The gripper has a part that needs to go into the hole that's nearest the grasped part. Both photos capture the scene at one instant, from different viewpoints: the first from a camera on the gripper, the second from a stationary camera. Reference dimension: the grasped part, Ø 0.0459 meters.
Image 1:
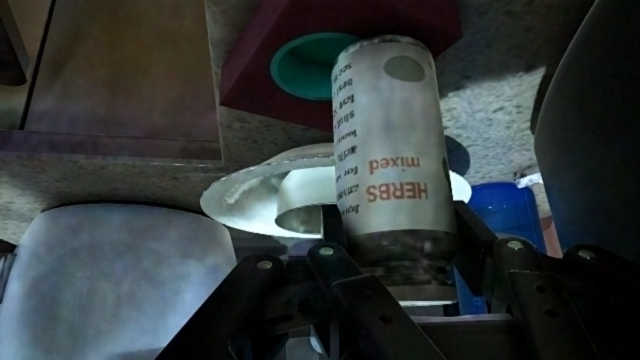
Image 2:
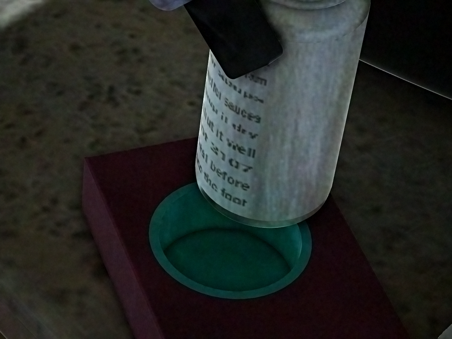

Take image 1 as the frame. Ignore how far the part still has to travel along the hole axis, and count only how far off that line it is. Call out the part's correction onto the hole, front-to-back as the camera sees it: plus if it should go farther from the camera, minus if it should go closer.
+4 mm
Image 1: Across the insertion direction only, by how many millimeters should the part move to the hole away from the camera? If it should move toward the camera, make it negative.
+4 mm
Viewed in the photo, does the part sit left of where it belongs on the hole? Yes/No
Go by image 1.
No
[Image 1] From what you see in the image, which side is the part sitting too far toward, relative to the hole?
The right
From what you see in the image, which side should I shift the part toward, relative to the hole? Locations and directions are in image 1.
The left
